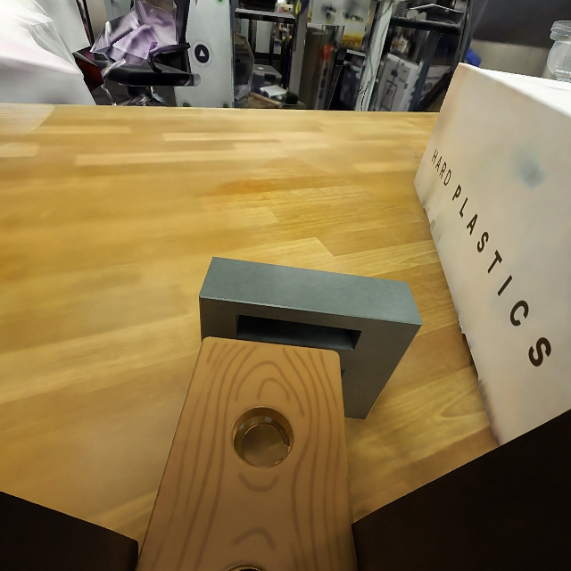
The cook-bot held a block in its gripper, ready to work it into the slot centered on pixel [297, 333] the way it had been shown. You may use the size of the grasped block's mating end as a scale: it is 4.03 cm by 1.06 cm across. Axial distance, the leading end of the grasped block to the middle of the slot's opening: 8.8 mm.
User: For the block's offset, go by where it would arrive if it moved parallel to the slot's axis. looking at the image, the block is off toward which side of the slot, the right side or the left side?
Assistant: the left side

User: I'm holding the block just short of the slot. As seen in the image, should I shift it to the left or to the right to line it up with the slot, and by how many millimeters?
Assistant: To the right, 8.2 mm

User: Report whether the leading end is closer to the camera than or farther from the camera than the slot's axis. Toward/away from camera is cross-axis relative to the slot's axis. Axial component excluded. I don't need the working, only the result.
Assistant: closer

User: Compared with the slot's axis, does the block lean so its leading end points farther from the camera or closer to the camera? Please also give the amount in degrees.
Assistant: closer, 3 deg

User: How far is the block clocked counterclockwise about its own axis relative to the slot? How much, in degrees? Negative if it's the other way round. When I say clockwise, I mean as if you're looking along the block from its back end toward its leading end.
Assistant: 3

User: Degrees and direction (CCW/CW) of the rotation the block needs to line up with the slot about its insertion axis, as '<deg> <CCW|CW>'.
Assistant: 3 CW
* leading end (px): [270, 349]
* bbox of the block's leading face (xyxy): [206, 333, 334, 363]
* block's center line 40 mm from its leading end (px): [254, 502]
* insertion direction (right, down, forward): [0.04, -0.65, 0.76]
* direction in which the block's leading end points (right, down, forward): [0.05, -0.69, 0.72]
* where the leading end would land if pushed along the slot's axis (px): [272, 327]
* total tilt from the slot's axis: 3 deg
